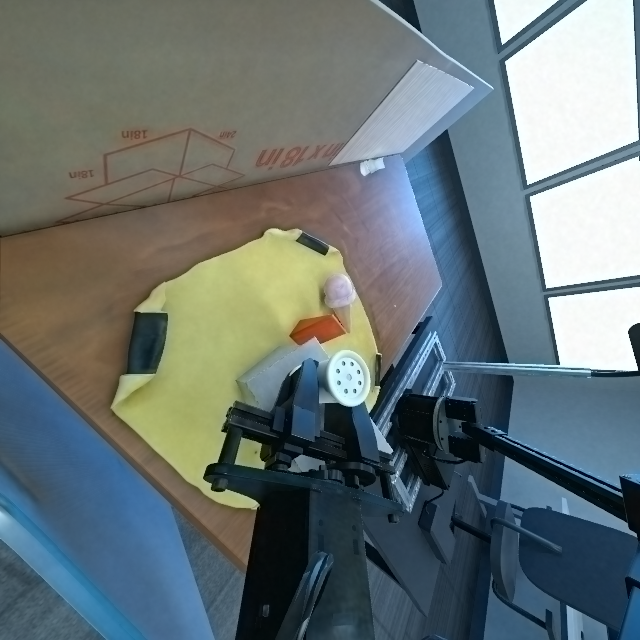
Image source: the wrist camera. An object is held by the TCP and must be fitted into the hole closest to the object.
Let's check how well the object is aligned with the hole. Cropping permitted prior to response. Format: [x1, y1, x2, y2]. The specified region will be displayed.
[260, 340, 360, 440]
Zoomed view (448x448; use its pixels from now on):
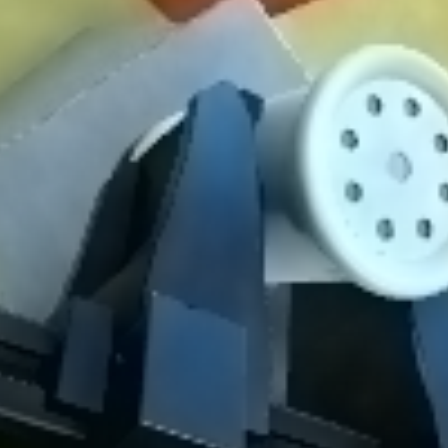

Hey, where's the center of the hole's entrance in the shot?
(203, 216)

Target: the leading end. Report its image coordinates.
(206, 204)

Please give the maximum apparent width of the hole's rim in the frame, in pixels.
212 px

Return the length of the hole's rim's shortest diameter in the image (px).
199 px

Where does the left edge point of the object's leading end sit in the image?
(120, 200)

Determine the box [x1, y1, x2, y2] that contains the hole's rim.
[100, 113, 300, 324]

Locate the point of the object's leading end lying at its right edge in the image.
(284, 207)

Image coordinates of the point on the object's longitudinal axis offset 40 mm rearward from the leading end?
(358, 174)

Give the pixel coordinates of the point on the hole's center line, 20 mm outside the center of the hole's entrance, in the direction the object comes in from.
(225, 216)

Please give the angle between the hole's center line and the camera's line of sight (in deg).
9 degrees

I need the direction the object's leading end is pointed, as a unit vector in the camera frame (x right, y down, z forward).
[-0.54, 0.32, 0.78]

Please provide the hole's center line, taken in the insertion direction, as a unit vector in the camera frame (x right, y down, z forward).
[-0.23, 0.28, 0.93]

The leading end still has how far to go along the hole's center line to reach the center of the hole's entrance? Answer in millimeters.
Unclear when looking along the axis: probably 0 to 11 mm. A look from the side would help.

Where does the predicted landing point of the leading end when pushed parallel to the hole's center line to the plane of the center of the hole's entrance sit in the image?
(198, 204)

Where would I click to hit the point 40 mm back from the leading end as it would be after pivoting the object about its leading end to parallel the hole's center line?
(261, 200)

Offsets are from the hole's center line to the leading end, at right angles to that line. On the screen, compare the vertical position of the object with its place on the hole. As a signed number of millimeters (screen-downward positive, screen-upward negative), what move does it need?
+1.9 mm

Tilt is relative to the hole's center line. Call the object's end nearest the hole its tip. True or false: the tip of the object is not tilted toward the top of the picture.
True

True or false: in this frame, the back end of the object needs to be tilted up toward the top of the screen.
False

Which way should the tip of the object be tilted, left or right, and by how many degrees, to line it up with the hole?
Right, 20 degrees

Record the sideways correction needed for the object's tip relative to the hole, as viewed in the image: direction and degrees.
Right, 20°

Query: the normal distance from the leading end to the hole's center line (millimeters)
2.0 mm

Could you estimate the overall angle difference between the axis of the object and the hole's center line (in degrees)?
20 degrees
